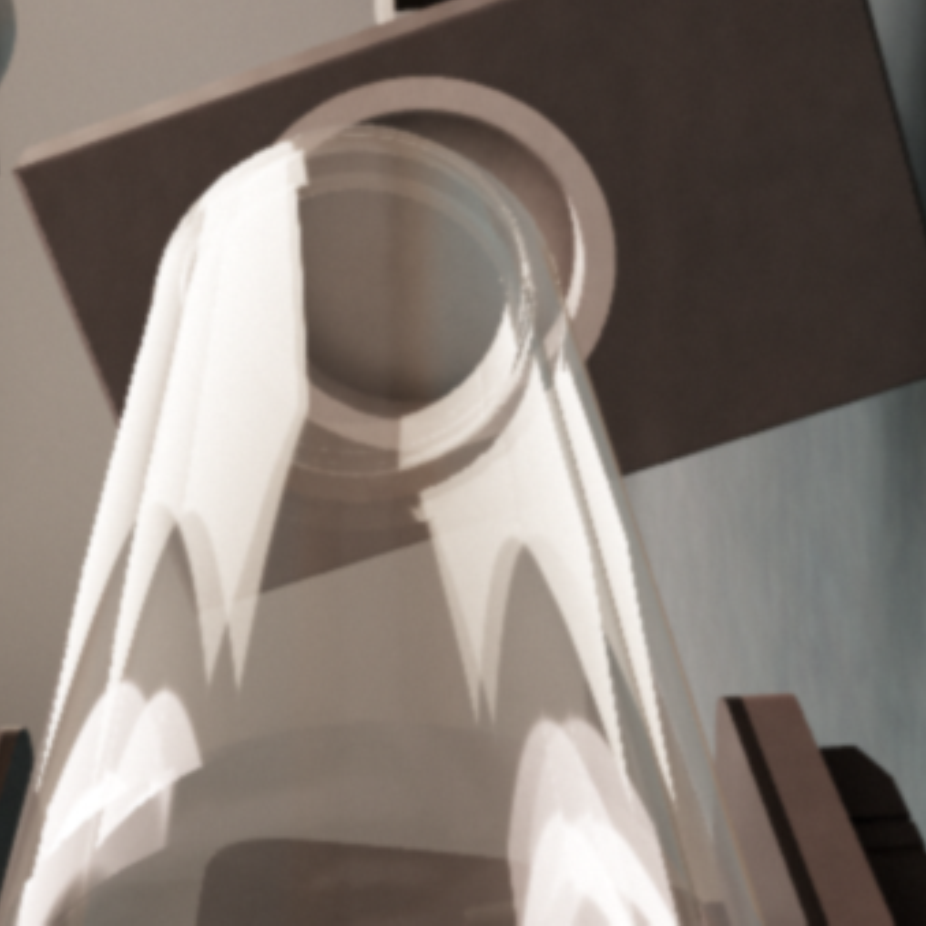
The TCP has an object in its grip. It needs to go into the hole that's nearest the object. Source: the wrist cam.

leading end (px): (356, 284)
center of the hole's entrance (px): (420, 269)
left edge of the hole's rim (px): (259, 291)
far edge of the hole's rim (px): (440, 420)
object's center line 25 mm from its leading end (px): (357, 339)
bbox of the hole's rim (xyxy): [258, 110, 583, 420]
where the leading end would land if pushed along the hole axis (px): (353, 250)
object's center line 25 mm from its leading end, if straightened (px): (359, 329)
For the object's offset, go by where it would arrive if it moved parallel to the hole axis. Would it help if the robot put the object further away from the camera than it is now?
Yes
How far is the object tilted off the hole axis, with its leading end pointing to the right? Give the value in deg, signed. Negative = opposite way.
1
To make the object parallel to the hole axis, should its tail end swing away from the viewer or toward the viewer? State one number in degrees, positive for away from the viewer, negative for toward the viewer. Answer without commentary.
-4
